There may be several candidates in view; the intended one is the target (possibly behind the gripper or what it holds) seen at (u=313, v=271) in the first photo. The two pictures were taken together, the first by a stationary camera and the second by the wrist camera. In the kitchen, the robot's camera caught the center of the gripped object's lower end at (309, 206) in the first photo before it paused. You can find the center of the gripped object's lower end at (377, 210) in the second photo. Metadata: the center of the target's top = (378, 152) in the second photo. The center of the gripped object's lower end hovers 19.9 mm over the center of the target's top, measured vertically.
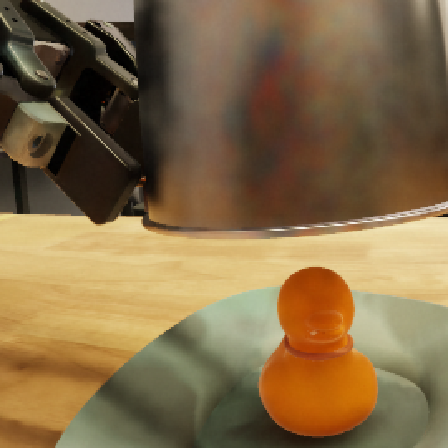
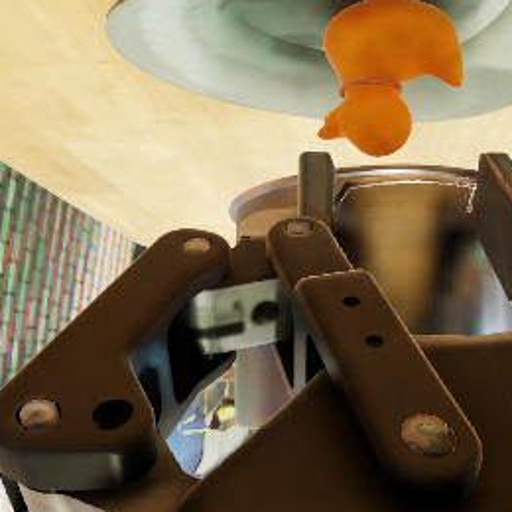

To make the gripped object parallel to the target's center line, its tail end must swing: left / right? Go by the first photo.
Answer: Right
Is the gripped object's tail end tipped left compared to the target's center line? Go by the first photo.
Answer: Yes
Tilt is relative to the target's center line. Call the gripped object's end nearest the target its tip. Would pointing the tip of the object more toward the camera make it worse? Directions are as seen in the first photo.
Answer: Yes
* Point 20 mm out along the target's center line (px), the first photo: (310, 206)
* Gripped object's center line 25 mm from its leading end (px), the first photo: (301, 120)
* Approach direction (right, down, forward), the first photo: [0.05, 0.99, 0.11]
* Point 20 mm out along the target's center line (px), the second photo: (378, 211)
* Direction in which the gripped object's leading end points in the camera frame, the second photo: [-0.01, -0.92, 0.38]
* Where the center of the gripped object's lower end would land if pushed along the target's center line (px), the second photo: (377, 151)
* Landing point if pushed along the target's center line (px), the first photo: (311, 272)
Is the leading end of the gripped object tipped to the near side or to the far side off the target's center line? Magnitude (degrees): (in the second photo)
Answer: Far side, 3°
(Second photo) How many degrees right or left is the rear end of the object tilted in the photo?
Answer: 2° right.
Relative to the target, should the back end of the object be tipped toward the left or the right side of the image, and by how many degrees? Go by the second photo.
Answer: Toward the left side, 2 degrees
